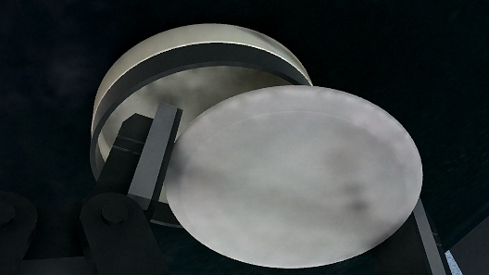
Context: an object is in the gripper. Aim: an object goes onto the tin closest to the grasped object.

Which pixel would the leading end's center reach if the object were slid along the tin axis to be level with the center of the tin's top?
[280, 146]
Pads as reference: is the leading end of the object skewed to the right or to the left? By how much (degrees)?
Right, 0.2 deg
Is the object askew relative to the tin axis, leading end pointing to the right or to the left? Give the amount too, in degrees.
Right, 12.0 deg
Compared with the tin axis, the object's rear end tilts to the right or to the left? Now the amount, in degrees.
Left, 12.0 deg
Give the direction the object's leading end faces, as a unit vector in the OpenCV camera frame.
[-0.02, -0.65, 0.76]
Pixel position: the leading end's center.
[293, 189]
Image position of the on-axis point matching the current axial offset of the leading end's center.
[225, 204]
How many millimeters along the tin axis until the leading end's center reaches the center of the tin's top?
18 mm
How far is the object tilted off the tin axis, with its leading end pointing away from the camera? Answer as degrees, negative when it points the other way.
6.0
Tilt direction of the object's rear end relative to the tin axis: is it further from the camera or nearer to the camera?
Nearer
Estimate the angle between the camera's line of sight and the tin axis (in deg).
46.7 deg
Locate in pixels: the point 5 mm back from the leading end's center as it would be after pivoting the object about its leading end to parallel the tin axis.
[297, 203]
